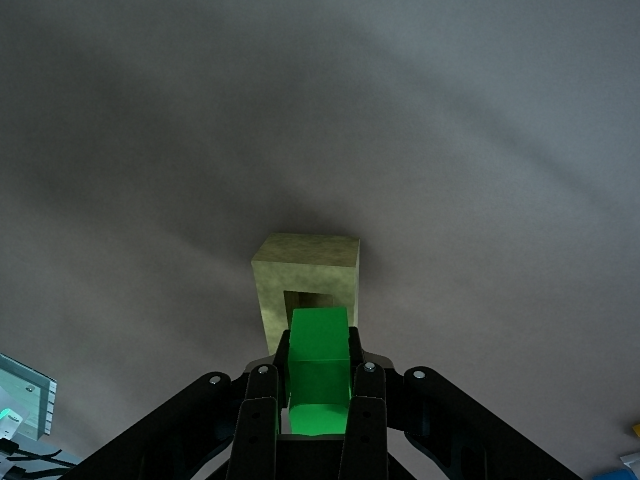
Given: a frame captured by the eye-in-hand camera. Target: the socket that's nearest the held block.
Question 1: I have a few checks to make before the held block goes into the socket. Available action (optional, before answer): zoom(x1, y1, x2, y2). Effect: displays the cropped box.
zoom(230, 260, 450, 480)
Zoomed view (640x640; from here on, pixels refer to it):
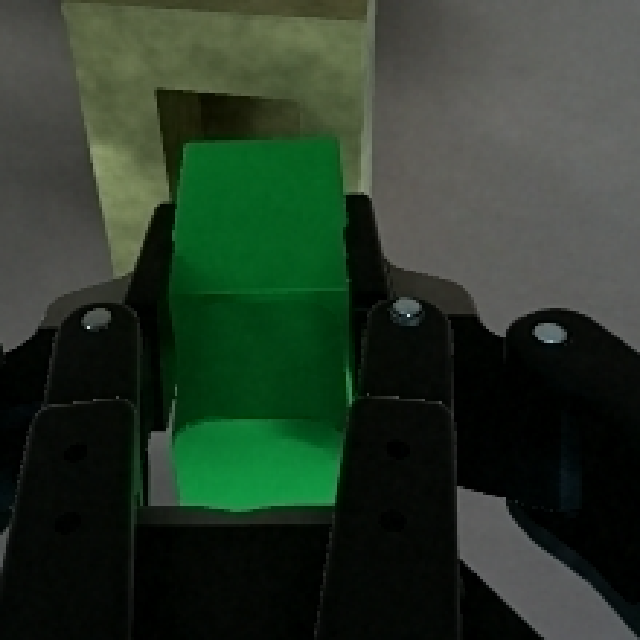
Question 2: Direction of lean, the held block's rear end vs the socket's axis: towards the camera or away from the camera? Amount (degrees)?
3 deg towards
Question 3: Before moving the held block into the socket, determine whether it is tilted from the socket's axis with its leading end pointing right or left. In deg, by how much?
10 deg left
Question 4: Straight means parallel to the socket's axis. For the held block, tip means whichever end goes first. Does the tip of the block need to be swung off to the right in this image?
Yes.
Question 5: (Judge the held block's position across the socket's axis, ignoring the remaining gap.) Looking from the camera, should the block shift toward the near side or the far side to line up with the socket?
Far side
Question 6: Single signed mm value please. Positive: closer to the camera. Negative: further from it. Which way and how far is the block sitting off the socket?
2
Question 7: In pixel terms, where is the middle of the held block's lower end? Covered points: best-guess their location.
(269,247)
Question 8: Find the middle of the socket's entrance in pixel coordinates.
(234,200)
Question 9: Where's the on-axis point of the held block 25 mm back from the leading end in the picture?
(268,350)
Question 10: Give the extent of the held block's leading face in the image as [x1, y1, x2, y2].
[184, 135, 341, 341]
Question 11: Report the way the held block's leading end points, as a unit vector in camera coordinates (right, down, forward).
[0.01, -0.47, 0.88]
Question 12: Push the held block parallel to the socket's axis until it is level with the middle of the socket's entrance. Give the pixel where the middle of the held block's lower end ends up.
(278,206)
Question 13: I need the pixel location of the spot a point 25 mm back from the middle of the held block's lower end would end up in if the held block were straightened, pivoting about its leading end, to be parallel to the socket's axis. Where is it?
(246,350)
